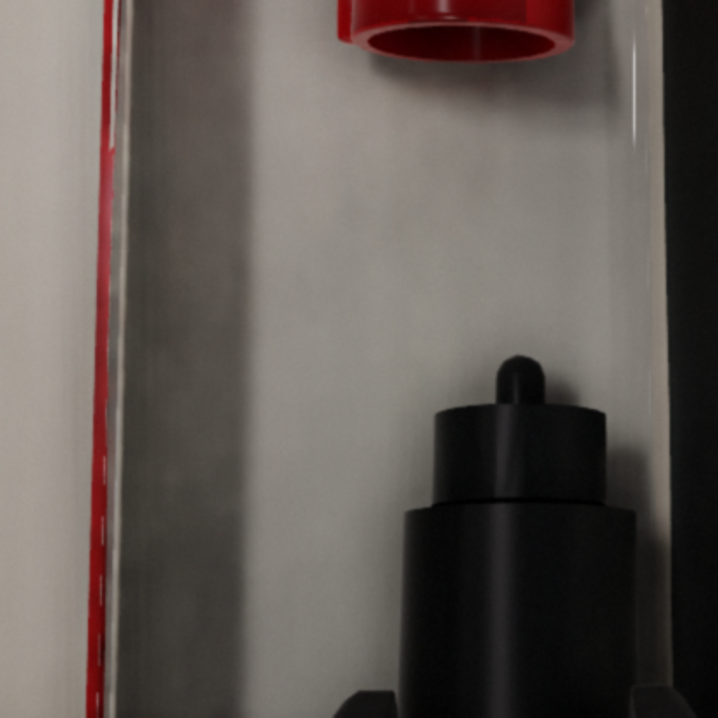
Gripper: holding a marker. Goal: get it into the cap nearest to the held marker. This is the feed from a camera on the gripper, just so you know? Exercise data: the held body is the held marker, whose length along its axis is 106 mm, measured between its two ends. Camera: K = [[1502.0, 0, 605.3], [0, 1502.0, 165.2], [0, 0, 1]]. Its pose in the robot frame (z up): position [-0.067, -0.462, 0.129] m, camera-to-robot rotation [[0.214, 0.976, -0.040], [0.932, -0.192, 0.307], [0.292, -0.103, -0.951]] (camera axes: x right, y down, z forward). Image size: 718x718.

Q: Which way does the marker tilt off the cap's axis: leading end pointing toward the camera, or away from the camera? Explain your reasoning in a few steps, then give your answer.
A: If it were straight, the marker would be seen about 91° from end-on
It's seen about 79° from end-on
Its tail end leans 91 - 79 = 12° toward the camera, so its leading end points away from the camera
Final answer: Away

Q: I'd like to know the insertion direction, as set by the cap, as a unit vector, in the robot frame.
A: [-0.97, 0.22, 0.00]

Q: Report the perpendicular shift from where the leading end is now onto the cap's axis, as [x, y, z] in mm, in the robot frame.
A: [-1.2, -5.1, 1.0]

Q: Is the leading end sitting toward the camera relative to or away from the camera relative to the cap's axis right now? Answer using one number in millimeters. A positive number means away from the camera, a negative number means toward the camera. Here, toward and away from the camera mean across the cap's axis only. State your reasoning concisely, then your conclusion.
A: Leading end at [520, 354], cap at [462, 44]
Gap along the axis ≈ 24.9 mm
Pushed straight in, it lands at [522, 49]
Its miss has a component of 4.9 px away from the camera
Scale that way ≈ 2.29 px/mm
Offset = 4.9 / 2.29 = 2.1 mm
Final answer: 2.1

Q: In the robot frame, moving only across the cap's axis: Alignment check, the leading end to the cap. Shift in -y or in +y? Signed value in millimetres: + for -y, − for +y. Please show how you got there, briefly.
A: Move right ≈ -4.9 mm, along [0.22, 0.95, 0.22]
Move away from the camera ≈ -2.1 mm, along [0.05, 0.21, -0.98]
y: -4.9 × 0.95 + -2.1 × 0.21 = -5.1 mm
Final answer: 5.1

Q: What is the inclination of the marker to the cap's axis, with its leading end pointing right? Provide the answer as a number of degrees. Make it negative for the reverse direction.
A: 0

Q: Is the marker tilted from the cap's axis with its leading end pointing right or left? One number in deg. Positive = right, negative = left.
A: 0
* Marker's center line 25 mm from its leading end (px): [517, 683]
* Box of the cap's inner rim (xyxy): [366, 25, 554, 60]
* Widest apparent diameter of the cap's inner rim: 187 px
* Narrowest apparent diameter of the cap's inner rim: 35 px
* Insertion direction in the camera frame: [0.00, -0.99, 0.11]
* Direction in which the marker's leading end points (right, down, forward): [-0.01, -0.95, 0.31]
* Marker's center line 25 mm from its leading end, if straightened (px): [519, 675]
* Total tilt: 12°
